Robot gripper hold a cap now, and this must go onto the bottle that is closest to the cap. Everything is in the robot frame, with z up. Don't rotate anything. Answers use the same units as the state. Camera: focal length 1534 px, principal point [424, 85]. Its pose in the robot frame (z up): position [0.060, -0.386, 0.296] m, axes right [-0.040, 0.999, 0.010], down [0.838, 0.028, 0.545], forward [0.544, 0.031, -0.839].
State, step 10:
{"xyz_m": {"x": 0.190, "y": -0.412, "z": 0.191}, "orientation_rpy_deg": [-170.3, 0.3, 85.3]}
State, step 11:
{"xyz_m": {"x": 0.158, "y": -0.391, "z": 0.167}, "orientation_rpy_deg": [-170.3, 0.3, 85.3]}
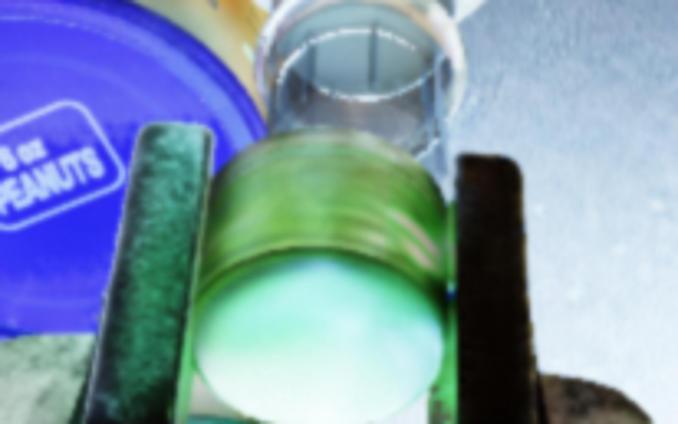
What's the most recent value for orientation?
[-170.3, 0.3, 85.3]
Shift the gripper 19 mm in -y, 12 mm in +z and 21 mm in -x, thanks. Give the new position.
{"x": 0.137, "y": -0.410, "z": 0.179}
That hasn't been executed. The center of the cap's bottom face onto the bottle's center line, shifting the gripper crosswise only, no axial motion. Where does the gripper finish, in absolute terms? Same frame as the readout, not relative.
{"x": 0.158, "y": -0.388, "z": 0.167}
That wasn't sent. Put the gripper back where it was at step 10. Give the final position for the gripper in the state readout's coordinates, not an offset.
{"x": 0.190, "y": -0.412, "z": 0.191}
